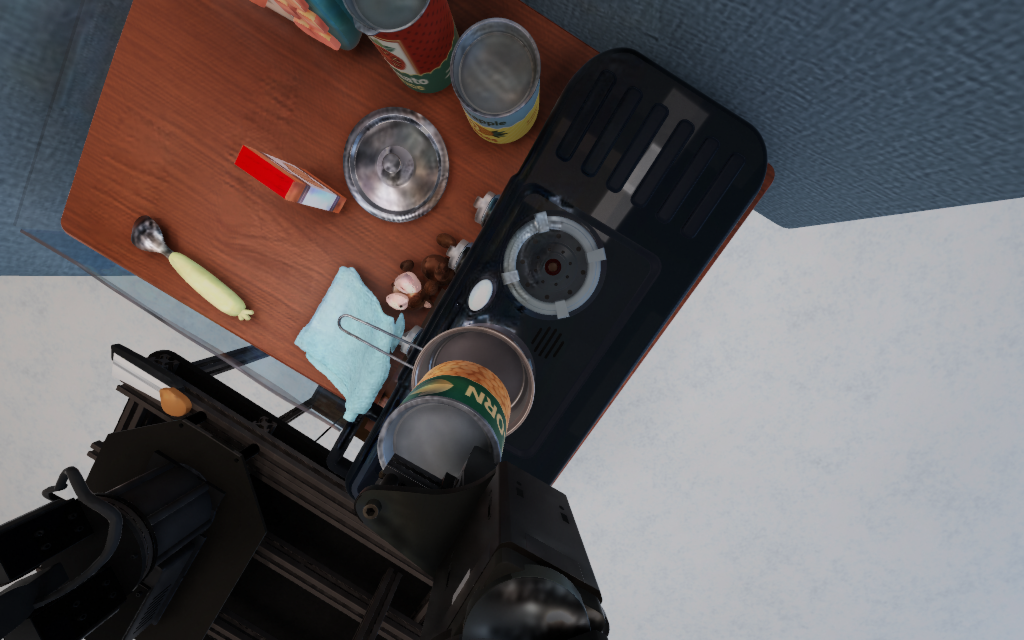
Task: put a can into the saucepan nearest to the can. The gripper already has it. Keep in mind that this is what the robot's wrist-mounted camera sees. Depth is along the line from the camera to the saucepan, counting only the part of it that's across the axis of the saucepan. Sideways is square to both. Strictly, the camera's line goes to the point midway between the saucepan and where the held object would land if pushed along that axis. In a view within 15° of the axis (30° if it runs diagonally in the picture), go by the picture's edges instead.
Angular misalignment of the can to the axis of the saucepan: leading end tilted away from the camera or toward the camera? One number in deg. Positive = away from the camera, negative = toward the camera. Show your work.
Leading end at (463, 405)
50 mm back along its center line: (440, 449)
If it were straight, that would be at (443, 443)
The difference has a component of 7.1 px away from the camera
At about 1.67 px/mm, that's 7.1 / 1.67 = 4.3 mm
Its tail end leans asin(4.3 / 50) = 5° that way, so its leading end points toward the camera
Final answer: -5

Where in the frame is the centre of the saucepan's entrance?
(472, 387)

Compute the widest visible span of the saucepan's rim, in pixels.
116

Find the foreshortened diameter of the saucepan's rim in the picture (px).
109

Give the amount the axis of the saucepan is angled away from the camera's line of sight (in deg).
23

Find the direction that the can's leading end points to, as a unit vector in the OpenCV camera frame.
[0.10, -0.24, 0.97]

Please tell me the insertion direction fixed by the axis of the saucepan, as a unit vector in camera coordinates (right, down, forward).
[0.07, -0.17, 0.98]

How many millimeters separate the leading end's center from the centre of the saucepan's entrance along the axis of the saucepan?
31.9 mm

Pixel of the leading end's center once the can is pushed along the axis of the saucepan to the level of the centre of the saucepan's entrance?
(471, 388)
